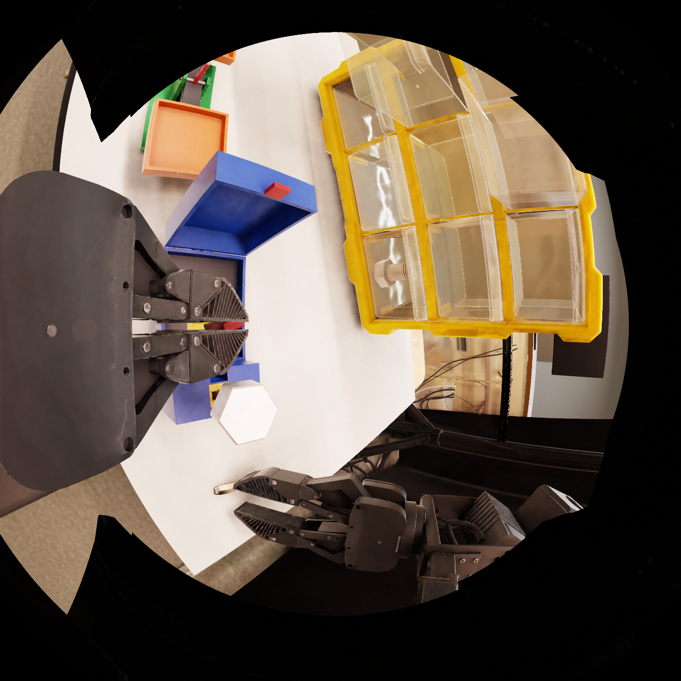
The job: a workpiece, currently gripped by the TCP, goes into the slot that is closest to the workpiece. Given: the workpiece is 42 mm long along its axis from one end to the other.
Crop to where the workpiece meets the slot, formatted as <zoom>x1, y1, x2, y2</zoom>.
<zoom>170, 280, 270, 380</zoom>
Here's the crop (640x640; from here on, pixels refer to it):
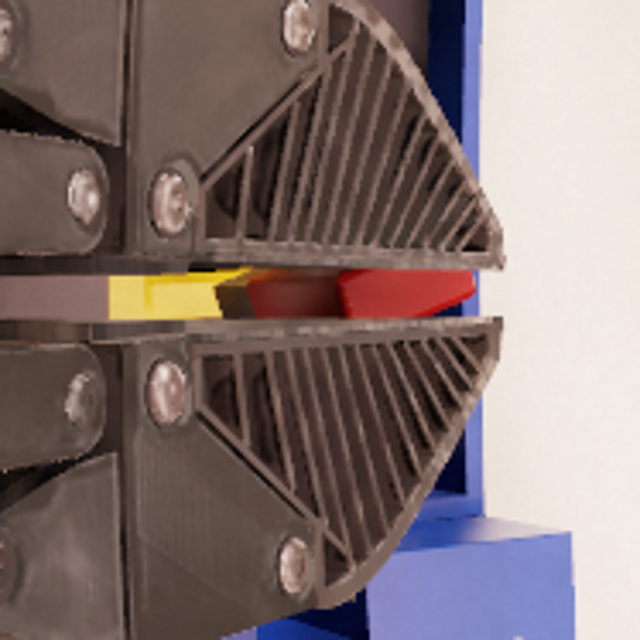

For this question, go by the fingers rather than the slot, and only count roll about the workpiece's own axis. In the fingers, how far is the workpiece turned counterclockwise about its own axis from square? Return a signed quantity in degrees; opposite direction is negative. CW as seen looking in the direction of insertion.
20
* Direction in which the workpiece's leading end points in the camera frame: [-0.75, -0.05, 0.66]
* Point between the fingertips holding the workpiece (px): [400, 293]
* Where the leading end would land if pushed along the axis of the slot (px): [199, 287]
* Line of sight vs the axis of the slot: 22 degrees
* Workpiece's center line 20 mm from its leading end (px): [322, 286]
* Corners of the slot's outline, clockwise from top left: [148, 220], [249, 220], [249, 278], [148, 280]
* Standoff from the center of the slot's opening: 18.8 mm
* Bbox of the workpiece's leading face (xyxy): [210, 253, 300, 320]

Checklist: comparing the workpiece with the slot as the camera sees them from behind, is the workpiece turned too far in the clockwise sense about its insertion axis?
No

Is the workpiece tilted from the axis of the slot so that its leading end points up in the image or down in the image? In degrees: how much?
0 degrees
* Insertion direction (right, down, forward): [-0.76, -0.04, 0.65]
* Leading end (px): [256, 286]

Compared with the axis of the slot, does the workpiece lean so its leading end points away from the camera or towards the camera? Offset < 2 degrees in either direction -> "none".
none

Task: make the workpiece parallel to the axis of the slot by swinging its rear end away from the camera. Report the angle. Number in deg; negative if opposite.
1
